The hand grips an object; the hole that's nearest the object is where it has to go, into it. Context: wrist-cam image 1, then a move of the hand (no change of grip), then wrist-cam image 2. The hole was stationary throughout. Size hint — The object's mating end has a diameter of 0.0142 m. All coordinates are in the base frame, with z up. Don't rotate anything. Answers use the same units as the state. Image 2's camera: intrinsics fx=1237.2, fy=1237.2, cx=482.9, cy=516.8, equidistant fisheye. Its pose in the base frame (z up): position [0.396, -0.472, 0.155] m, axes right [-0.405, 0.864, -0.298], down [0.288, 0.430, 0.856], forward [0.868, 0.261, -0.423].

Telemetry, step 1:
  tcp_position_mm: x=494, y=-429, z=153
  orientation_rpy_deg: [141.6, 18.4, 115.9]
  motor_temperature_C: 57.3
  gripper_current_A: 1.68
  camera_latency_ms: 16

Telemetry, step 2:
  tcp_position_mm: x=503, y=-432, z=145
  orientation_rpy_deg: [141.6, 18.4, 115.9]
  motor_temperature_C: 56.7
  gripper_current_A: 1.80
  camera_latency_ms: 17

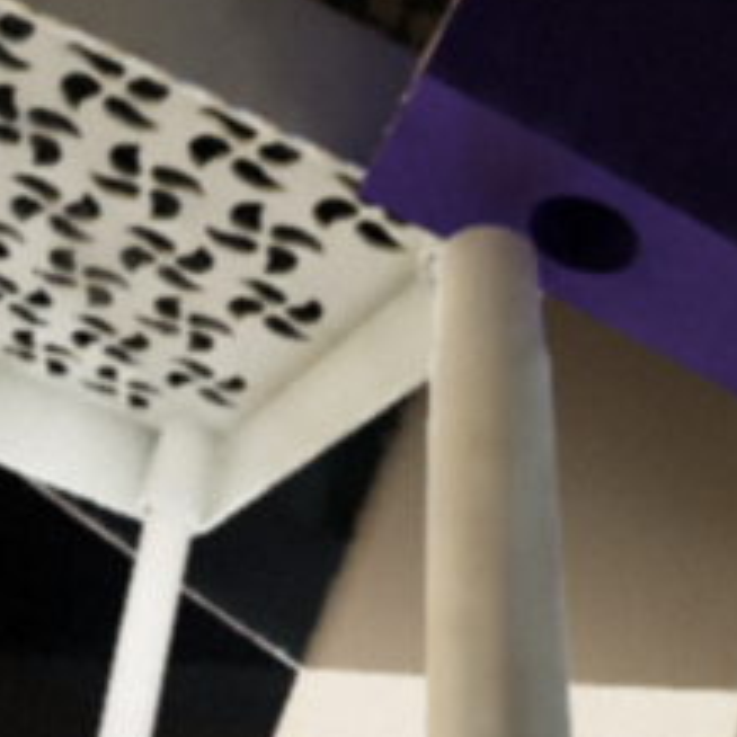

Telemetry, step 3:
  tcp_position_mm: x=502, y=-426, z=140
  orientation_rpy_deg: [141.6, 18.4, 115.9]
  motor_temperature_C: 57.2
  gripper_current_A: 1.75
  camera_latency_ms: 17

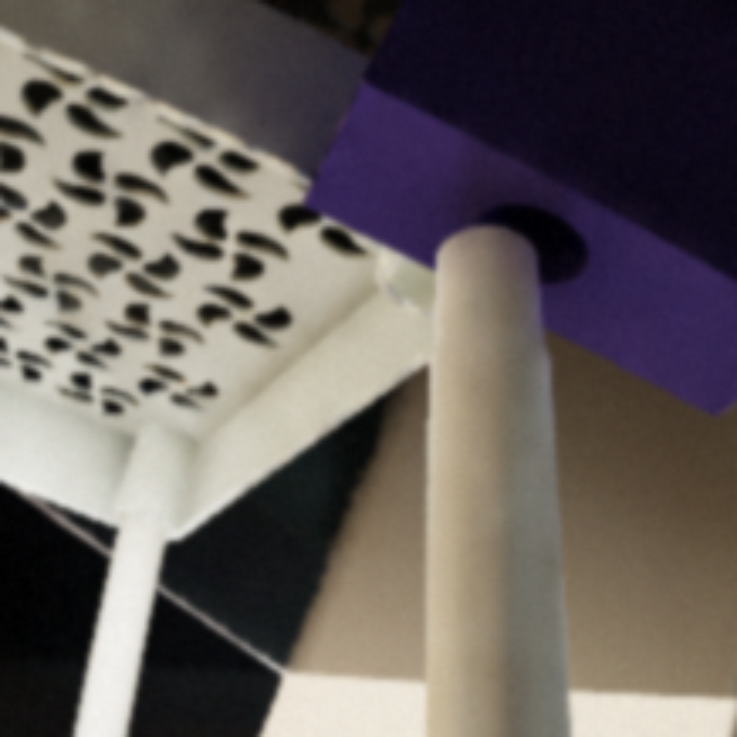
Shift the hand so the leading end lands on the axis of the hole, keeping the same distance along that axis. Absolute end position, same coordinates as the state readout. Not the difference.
x=502, y=-421, z=140

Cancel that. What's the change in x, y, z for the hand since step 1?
x=8, y=3, z=-13

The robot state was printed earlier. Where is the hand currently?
x=502, y=-426, z=140
